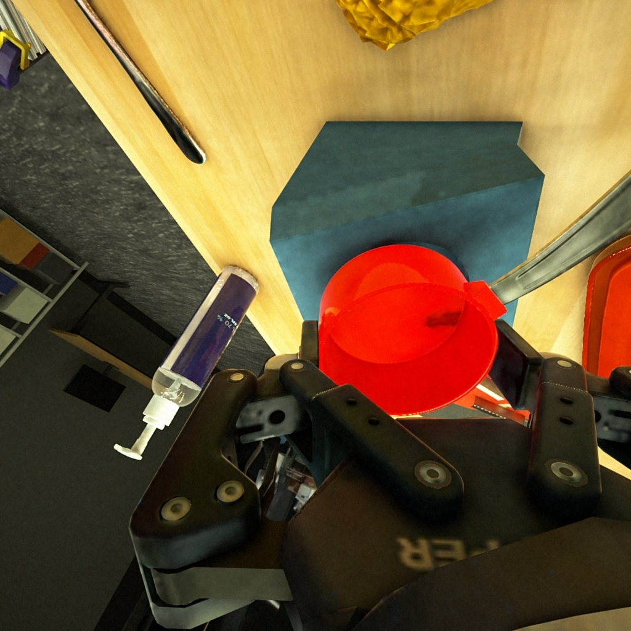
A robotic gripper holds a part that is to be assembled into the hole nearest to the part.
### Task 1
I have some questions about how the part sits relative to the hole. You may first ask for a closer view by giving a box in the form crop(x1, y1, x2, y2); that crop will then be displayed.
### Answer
crop(180, 140, 470, 430)
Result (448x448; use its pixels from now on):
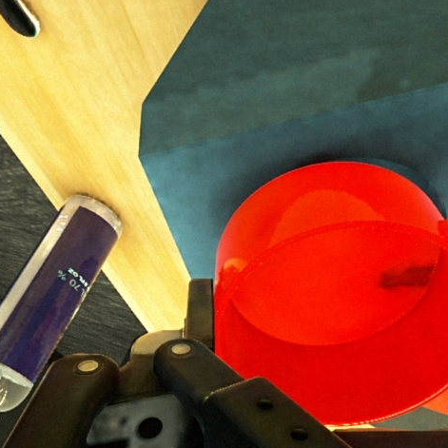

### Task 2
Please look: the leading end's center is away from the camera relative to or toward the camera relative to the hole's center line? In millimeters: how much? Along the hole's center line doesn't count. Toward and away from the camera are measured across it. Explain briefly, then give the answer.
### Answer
Leading end at (328, 262), hole at (334, 246)
Gap along the axis ≈ 14.1 mm
Pushed straight in, it lands at (320, 230)
Its miss has a component of 18.7 px toward the camera
Scale that way ≈ 2.04 px/mm
Offset = 18.7 / 2.04 = 9.2 mm
=> Toward, 9.2 mm

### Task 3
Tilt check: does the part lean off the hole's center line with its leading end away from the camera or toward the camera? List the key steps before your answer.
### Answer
If it were straight, the part would be seen about 49° from end-on
It's seen about 37° from end-on
Its tail end leans 49 - 37 = 12° toward the camera, so its leading end points away from the camera
=> Away
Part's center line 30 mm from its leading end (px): (344, 325)
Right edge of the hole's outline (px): (447, 218)
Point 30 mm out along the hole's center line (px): (351, 316)
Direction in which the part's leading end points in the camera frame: [0.02, -0.59, 0.81]
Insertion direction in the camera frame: [-0.04, -0.74, 0.67]
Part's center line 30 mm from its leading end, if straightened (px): (346, 340)
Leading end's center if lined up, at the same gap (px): (341, 277)
